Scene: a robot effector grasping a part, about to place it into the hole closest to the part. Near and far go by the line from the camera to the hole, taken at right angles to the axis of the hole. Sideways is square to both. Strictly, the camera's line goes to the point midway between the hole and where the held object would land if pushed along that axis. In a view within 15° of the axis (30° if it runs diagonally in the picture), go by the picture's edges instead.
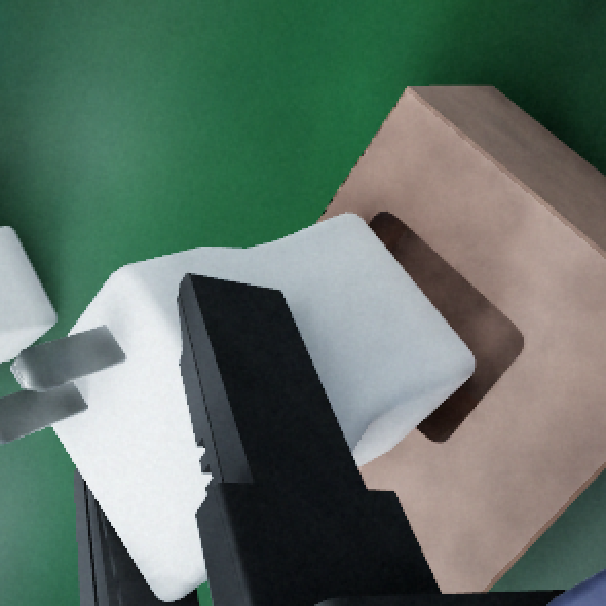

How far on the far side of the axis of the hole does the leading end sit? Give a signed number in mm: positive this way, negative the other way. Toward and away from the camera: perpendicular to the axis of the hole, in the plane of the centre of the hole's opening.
+3.4

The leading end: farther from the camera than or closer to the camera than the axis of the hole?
Farther

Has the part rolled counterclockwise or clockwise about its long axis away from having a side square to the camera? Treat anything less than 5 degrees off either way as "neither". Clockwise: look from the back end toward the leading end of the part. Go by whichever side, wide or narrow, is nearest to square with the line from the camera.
Counterclockwise

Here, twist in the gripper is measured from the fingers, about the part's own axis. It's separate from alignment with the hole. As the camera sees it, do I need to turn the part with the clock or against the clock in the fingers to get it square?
against

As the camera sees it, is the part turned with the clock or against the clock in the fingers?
with

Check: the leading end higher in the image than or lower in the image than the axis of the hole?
Higher

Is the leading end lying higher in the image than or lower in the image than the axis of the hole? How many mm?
Higher, 3.2 mm

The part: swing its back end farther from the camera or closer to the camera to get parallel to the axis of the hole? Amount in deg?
Closer, 3 degrees

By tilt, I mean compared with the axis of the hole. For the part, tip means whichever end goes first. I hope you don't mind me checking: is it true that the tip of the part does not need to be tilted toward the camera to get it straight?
Yes

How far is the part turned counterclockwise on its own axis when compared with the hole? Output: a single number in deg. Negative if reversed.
-7
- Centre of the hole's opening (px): [410, 326]
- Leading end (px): [370, 330]
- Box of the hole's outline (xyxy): [304, 203, 532, 450]
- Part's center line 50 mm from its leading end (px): [201, 408]
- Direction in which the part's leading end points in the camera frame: [0.53, -0.08, 0.85]
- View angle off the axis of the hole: 30 degrees
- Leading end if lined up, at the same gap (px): [390, 337]
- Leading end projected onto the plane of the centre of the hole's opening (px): [391, 319]
